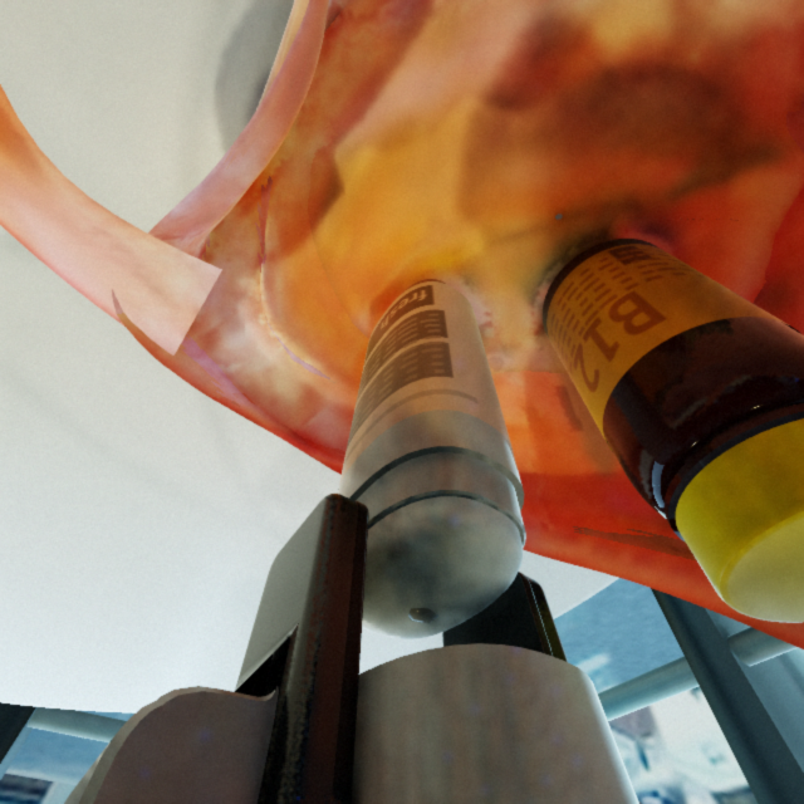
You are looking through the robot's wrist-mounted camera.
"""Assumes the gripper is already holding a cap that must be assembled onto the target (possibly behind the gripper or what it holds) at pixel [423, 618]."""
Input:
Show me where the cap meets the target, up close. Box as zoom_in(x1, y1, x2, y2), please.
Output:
zoom_in(170, 344, 630, 804)
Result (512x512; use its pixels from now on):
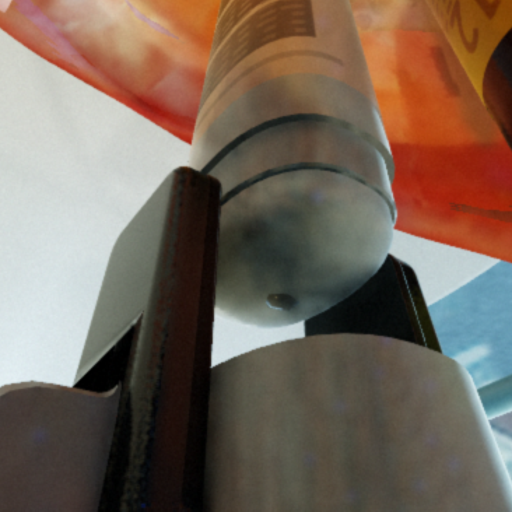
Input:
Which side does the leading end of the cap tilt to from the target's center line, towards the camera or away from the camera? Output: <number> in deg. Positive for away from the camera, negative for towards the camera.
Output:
2
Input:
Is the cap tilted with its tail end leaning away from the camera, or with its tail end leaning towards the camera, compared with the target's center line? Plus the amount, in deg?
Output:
Towards, 2°
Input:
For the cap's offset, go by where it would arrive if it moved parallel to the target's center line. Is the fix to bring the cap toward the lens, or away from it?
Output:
Away from the lens, 5 mm.
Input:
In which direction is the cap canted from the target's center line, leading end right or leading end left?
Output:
Left
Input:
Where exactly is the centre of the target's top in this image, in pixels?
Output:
[282, 305]
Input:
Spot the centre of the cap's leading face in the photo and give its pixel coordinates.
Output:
[284, 432]
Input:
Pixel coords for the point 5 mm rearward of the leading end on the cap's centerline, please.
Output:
[288, 492]
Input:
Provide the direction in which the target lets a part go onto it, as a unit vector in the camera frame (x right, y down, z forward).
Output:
[0.02, -0.58, 0.81]
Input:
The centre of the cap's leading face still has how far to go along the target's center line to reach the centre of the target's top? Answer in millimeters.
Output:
17 mm
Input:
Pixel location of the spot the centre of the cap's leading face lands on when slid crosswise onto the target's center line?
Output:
[285, 448]
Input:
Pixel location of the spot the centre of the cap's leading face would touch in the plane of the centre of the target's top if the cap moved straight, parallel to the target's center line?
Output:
[281, 286]
